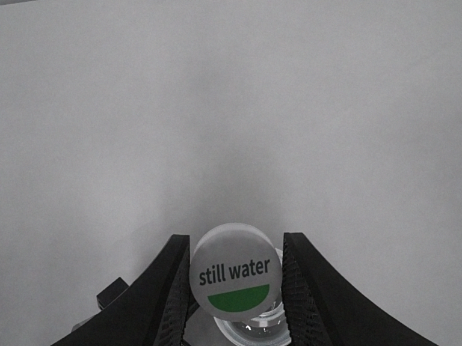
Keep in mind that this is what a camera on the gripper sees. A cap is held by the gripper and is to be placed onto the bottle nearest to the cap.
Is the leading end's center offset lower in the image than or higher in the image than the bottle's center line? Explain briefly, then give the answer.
Leading end at (235, 265), bottle at (260, 283)
Gap along the axis ≈ 15.2 mm
Pushed straight on, it lands at (237, 271)
Its miss has a component of 11.9 px toward the top of the picture
Scale that way ≈ 2.61 px/mm
Offset = 11.9 / 2.61 = 4.6 mm
So: higher
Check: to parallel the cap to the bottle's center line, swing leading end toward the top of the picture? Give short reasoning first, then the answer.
Leading end at (235, 265)
10 mm back along its center line: (235, 275)
If it were straight, that would be at (233, 261)
The difference has a component of 13.3 px toward the bottom of the picture
At about 3.08 px/mm, that's 13.3 / 3.08 = 4.3 mm
Its top leans asin(4.3 / 10) = 25° that way, so its leading end points toward the top of the picture
So: no
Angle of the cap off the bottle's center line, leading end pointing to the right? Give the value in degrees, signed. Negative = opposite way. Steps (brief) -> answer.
Leading end at (235, 265)
10 mm back along its center line: (235, 275)
If it were straight, that would be at (233, 261)
The difference has a component of 2.5 px to the right
At about 3.0 px/mm, that's 2.5 / 3.0 = 0.8 mm
Its top leans asin(0.8 / 10) = 5° that way, so its leading end points to the left
So: -5
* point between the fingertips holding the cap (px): (235, 259)
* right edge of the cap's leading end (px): (278, 264)
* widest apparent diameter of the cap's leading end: 87 px
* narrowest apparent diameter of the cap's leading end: 85 px
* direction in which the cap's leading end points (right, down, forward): [-0.02, -0.04, 1.00]
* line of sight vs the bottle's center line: 6°
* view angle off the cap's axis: 17°
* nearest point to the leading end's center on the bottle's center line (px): (260, 278)
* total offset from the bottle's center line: 10.0 mm
